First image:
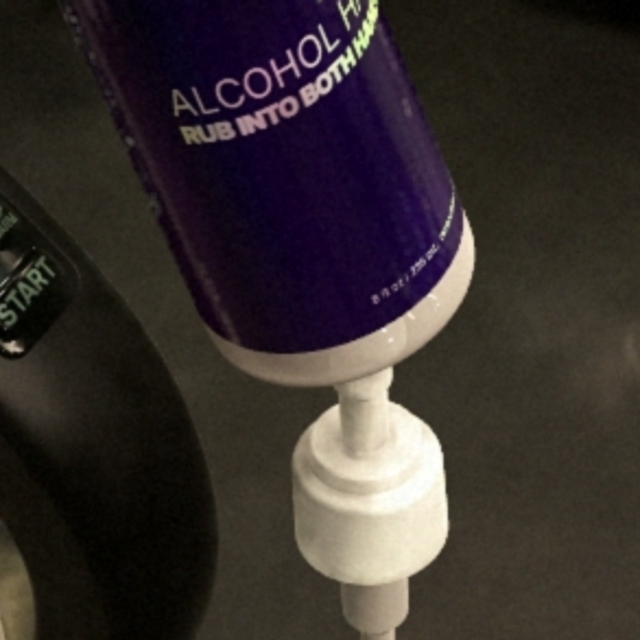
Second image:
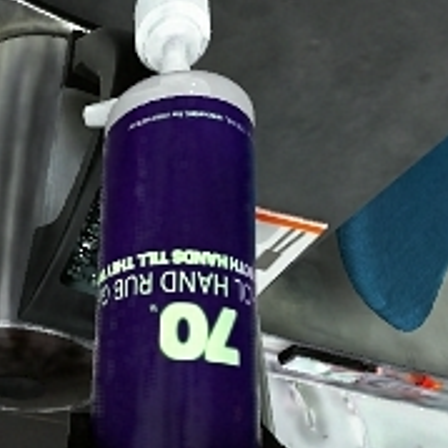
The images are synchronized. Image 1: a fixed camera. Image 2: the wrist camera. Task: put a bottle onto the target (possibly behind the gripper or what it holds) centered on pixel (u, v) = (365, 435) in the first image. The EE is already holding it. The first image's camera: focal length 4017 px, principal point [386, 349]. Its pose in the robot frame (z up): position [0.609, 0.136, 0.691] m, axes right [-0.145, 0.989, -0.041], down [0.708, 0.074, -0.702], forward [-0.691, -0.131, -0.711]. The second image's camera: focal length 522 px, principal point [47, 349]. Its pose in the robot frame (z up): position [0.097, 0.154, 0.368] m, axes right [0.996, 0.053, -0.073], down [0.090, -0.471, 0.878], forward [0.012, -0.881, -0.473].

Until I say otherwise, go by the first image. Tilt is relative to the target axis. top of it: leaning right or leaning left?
left
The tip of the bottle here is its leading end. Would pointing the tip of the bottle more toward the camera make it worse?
Yes
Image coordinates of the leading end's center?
[347, 297]
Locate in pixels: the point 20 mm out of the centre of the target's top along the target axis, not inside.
[360, 355]
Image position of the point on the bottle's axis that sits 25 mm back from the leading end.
[301, 191]
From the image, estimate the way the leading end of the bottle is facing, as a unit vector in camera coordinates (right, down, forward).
[0.29, 0.69, 0.66]
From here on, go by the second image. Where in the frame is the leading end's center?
[177, 116]
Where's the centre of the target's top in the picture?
[173, 49]
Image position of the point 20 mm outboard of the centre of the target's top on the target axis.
[175, 85]
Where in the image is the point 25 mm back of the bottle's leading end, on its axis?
[176, 184]
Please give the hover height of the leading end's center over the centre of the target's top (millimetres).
34.1 mm
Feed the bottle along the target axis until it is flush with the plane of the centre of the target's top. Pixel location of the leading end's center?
[173, 53]
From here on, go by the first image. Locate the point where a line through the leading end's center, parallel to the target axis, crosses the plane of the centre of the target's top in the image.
[356, 436]
